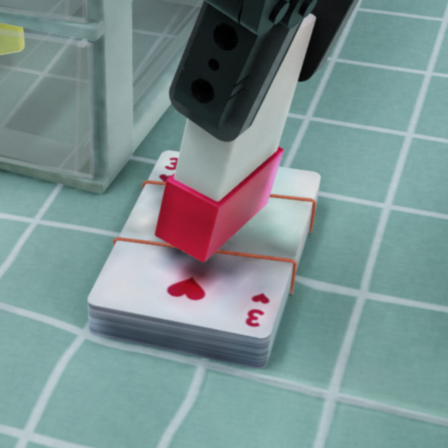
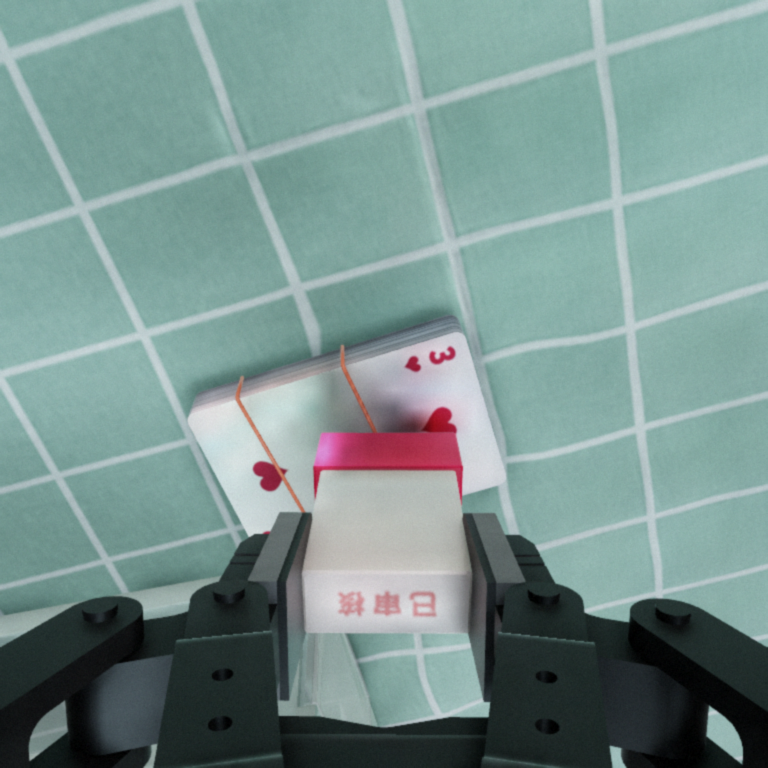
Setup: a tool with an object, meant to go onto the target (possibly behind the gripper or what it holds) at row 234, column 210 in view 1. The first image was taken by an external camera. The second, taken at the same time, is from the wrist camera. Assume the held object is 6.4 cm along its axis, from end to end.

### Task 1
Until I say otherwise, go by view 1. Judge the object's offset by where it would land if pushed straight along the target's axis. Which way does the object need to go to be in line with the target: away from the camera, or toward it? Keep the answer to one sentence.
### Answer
It needs to go away from the camera.
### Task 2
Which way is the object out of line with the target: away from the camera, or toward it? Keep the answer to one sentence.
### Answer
It is out of line toward the camera.
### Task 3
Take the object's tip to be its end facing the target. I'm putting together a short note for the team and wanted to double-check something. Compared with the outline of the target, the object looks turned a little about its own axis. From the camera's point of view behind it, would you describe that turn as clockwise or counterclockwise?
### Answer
Clockwise
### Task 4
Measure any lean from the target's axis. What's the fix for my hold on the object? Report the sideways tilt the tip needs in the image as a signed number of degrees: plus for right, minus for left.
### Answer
9°
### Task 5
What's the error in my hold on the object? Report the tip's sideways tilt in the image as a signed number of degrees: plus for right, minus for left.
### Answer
-9°
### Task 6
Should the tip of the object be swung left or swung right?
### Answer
It should be swung right.
